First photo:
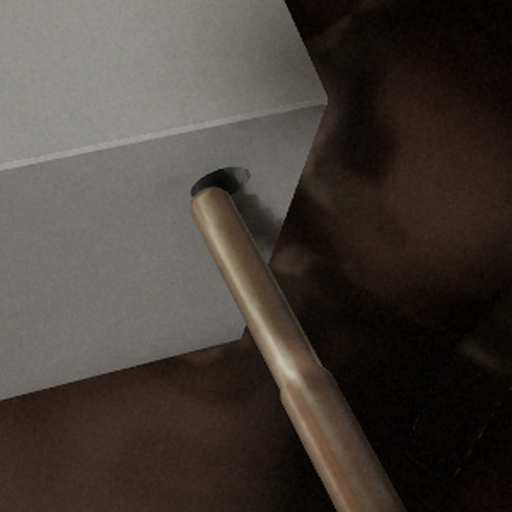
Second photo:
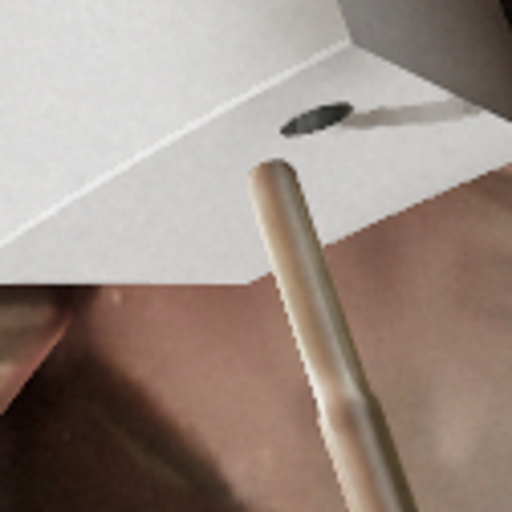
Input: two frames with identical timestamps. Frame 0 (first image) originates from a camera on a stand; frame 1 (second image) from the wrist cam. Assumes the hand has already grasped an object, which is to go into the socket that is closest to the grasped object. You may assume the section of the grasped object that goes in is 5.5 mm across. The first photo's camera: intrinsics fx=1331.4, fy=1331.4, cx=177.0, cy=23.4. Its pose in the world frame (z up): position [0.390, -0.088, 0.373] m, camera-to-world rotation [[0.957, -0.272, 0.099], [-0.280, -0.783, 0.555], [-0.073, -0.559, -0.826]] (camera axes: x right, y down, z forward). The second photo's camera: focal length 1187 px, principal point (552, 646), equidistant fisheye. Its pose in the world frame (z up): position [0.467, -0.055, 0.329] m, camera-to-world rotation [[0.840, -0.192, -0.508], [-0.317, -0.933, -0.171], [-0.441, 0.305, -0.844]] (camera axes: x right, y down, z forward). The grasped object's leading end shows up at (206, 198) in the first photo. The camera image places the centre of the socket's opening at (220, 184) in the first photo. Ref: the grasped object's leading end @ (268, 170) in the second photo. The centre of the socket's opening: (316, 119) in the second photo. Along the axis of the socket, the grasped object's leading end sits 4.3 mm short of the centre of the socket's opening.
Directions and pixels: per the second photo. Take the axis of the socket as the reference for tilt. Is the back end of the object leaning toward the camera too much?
Yes

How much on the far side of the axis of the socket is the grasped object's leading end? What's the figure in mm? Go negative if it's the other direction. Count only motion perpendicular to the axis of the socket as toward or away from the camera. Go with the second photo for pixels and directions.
-4

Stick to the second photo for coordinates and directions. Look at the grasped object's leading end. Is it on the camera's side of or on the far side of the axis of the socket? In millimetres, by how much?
4 mm to the camera's side
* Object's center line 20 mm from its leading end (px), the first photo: (285, 347)
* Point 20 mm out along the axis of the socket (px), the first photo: (280, 342)
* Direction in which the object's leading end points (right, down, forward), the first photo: [-0.38, -0.65, 0.66]
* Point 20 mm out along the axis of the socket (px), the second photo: (383, 308)
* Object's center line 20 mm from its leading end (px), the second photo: (332, 360)
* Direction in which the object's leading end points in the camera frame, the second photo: [-0.34, -0.94, 0.02]
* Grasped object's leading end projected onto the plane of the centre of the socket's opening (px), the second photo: (254, 129)
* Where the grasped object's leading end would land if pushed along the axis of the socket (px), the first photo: (194, 165)
